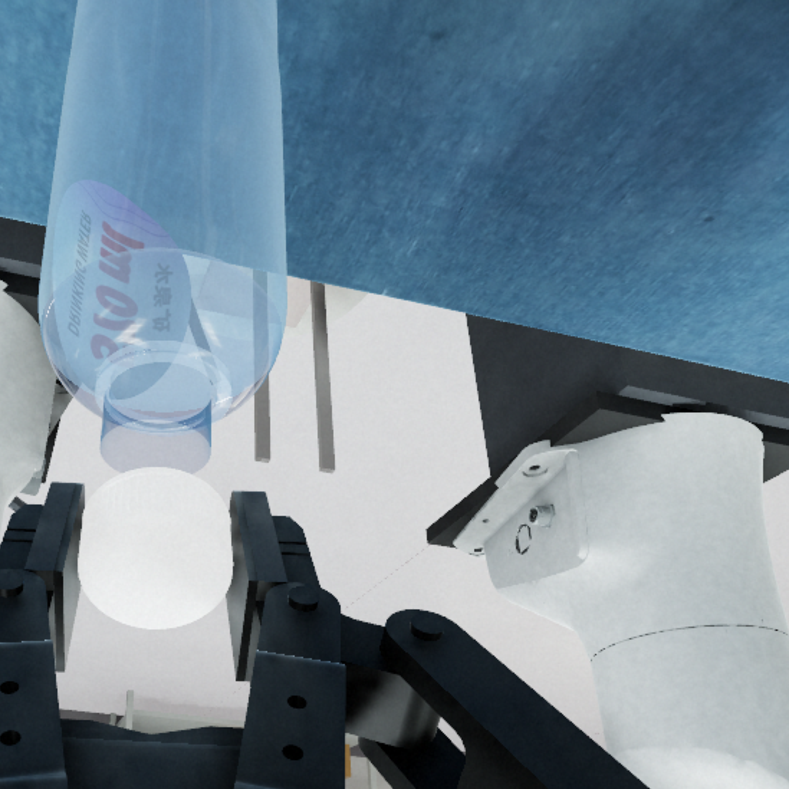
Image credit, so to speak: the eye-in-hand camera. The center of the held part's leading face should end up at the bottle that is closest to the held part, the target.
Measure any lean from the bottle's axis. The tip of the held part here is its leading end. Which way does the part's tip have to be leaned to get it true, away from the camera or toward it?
Toward
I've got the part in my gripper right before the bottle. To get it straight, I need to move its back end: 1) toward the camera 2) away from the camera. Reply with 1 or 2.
2
